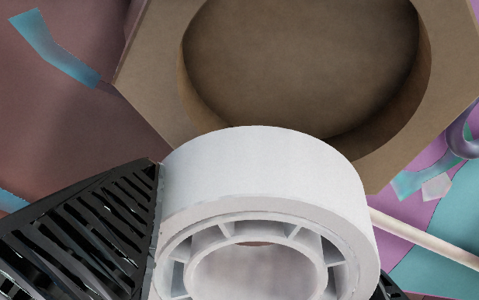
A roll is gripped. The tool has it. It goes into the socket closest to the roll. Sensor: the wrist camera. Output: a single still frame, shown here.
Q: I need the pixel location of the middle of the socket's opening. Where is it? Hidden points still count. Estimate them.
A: (301,82)
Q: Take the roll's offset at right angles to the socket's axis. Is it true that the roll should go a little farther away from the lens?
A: No
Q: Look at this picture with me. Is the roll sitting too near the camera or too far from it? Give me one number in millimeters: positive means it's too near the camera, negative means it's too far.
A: -24.6 mm
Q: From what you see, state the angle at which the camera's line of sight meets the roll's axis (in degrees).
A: 47 degrees
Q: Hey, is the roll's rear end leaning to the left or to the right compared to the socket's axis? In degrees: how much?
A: Right, 1 degree
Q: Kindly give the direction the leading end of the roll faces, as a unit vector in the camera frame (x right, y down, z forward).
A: [0.01, -0.66, 0.75]
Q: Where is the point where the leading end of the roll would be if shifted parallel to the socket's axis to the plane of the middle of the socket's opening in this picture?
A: (255,161)
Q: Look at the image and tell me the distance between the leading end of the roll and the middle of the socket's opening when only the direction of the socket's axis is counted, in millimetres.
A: 16.8 mm
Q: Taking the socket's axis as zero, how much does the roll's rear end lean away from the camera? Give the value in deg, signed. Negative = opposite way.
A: -1
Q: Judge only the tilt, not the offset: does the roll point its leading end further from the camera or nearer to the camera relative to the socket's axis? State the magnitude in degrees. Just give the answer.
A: Further, 1 degree
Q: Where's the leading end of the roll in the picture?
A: (254,210)
